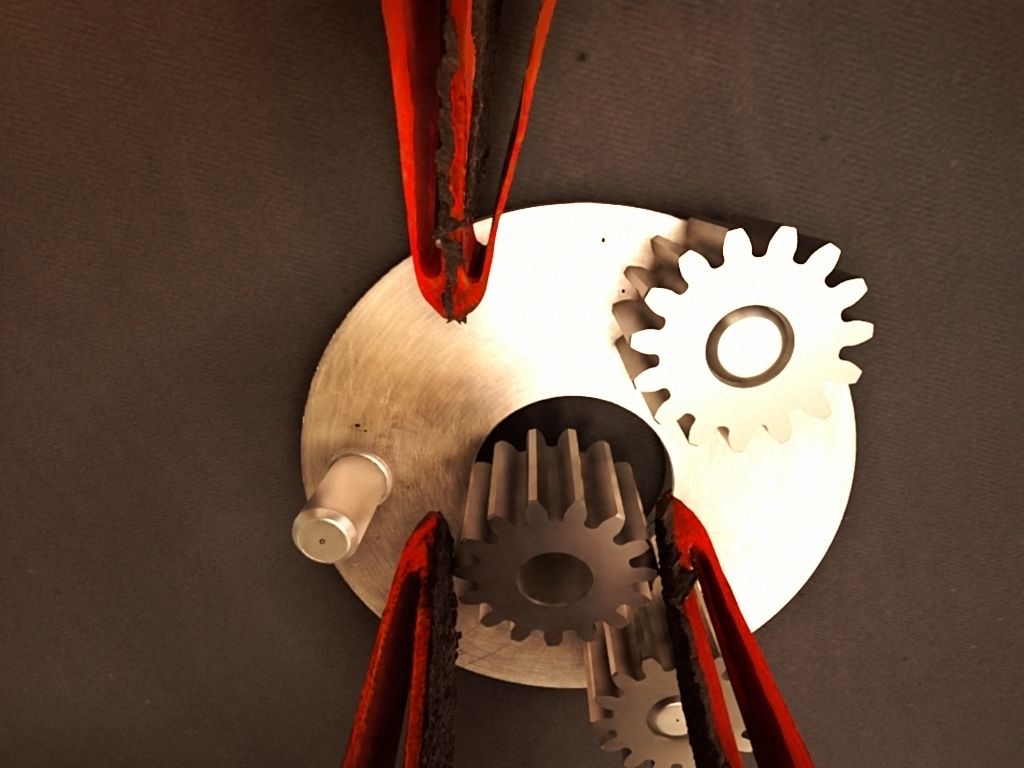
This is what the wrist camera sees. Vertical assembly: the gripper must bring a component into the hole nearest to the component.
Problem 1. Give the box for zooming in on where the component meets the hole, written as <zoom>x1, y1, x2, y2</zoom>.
<zoom>340, 250, 730, 640</zoom>
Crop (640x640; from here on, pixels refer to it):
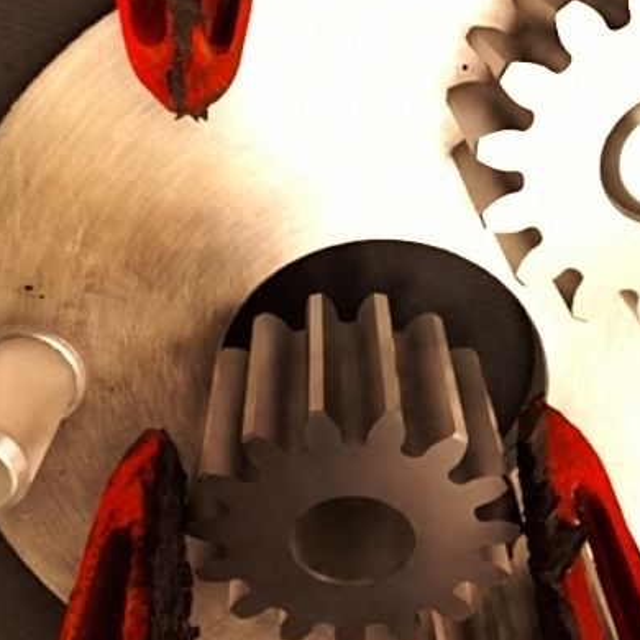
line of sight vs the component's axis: 40 degrees
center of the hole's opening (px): (379, 392)
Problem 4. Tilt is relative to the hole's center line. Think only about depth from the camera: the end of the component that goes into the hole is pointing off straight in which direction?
Toward the camera
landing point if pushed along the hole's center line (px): (345, 394)
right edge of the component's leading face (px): (489, 400)
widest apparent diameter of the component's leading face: 284 px
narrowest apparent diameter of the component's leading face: 219 px
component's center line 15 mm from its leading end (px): (349, 482)
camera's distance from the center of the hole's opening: 14.1 cm
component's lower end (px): (345, 408)
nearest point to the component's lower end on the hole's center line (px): (380, 406)
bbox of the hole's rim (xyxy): [215, 240, 546, 526]
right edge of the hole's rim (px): (547, 382)
